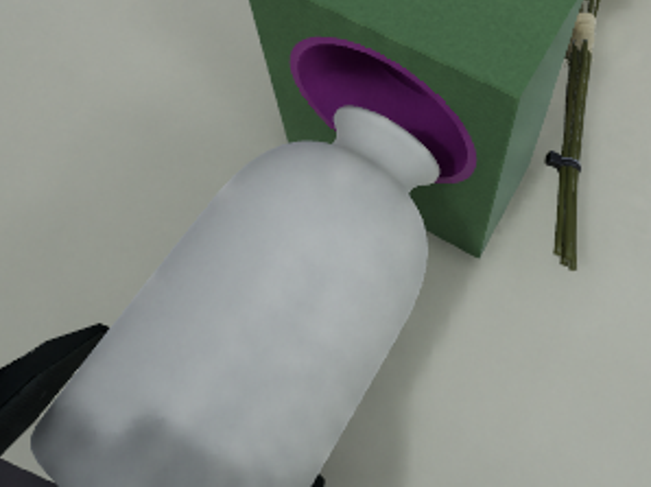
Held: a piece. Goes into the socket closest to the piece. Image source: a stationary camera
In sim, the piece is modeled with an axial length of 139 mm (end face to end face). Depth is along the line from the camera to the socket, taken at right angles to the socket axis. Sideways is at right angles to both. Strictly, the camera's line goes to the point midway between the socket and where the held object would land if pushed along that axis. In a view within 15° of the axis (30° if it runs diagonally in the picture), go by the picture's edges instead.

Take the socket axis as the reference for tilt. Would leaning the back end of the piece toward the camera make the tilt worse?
No
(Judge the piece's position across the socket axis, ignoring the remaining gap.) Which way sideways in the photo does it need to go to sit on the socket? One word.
left
